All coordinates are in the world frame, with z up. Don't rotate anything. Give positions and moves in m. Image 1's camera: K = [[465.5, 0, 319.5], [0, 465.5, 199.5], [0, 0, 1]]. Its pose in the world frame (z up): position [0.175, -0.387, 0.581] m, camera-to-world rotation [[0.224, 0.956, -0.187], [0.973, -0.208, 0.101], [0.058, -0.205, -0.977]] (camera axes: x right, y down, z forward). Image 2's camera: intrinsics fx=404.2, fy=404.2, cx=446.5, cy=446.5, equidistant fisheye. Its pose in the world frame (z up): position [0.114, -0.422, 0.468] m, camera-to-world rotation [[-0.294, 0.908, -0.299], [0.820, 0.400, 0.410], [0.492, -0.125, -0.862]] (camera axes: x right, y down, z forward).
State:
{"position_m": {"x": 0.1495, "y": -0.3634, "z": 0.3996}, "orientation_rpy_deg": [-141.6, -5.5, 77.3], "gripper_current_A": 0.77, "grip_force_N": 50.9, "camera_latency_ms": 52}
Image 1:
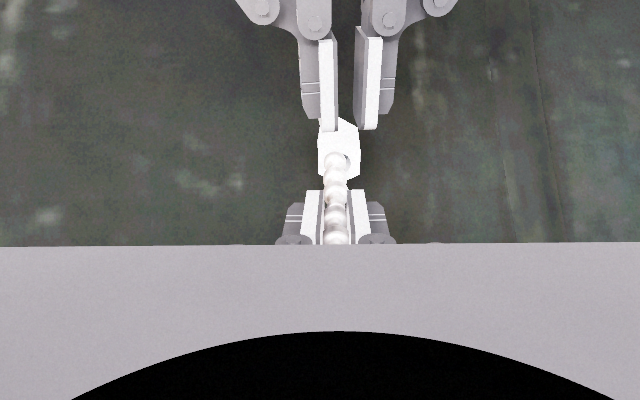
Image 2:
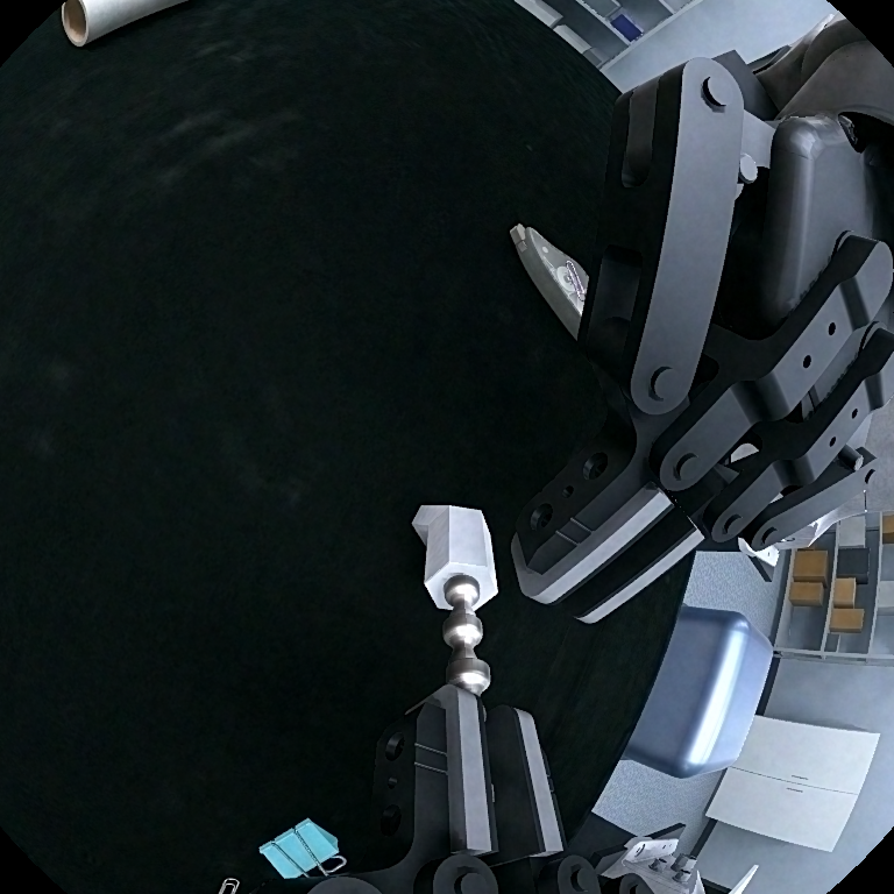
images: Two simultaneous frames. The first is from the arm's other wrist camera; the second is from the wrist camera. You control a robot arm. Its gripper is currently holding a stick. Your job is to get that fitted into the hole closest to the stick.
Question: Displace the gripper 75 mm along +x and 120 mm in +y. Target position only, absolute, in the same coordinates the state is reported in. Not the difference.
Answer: {"x": 0.2245, "y": -0.2434, "z": 0.3996}
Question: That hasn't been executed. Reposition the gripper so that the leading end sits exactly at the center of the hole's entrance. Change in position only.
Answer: {"x": 0.0010, "y": 0.0022, "z": -0.0032}
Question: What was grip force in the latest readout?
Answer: 50.9 N
